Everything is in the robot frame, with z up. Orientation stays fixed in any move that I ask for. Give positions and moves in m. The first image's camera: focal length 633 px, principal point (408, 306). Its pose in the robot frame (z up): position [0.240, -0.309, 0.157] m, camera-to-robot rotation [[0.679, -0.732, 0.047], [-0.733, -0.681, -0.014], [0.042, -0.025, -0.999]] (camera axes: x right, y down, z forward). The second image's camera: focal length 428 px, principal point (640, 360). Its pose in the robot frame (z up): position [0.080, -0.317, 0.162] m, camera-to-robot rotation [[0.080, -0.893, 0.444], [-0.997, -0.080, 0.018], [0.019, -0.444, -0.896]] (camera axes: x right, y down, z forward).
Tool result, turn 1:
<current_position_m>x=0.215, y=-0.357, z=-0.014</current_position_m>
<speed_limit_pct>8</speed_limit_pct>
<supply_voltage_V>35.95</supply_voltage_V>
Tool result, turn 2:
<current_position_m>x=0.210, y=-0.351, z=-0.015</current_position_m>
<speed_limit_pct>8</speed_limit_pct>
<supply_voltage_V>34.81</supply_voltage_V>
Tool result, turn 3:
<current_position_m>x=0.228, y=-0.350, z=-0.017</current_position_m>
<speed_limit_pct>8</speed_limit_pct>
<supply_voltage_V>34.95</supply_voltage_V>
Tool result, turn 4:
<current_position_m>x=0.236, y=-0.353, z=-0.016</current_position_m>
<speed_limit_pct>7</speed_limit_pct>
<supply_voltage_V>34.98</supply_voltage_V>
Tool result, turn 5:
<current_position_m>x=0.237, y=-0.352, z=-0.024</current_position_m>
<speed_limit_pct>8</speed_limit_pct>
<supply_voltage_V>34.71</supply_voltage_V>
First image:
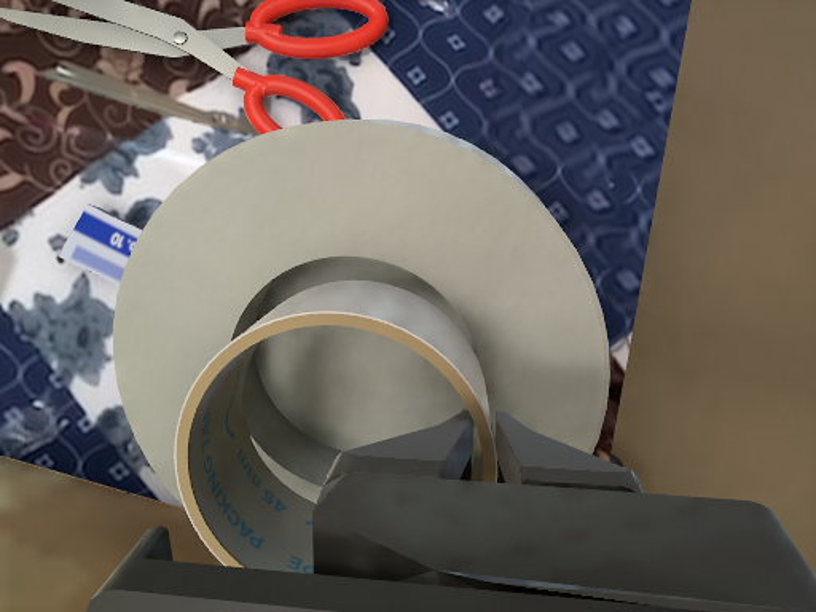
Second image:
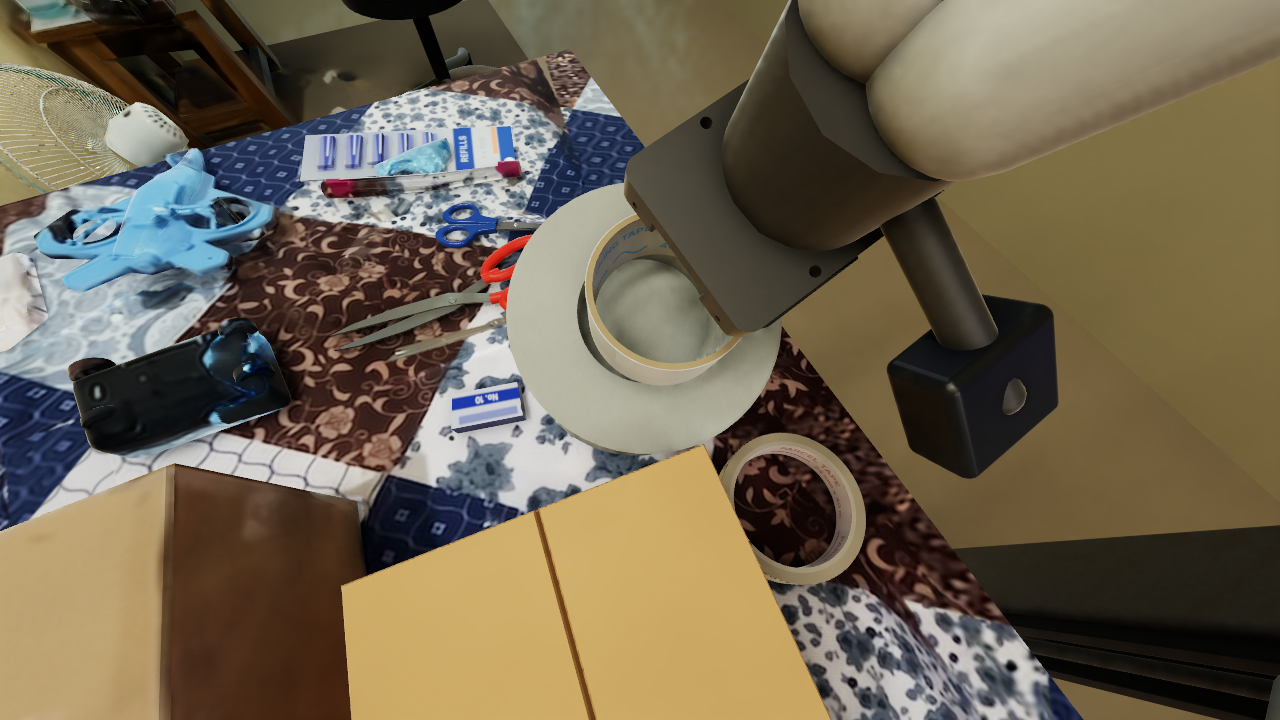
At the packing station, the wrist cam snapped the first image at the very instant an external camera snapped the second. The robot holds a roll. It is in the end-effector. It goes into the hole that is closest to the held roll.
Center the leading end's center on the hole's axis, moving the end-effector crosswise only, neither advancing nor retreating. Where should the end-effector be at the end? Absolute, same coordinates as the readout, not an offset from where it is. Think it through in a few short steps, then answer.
Now at x=0.237, y=-0.352, z=-0.024
Move by x=0.002, y=0.006, z=0.001
x: 0.237 + 0.002 = 0.239
y: -0.352 + 0.006 = -0.346
z: -0.024 + 0.001 = -0.023
Final answer: x=0.239, y=-0.346, z=-0.023
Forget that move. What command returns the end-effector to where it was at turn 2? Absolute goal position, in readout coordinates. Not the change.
x=0.210, y=-0.351, z=-0.015
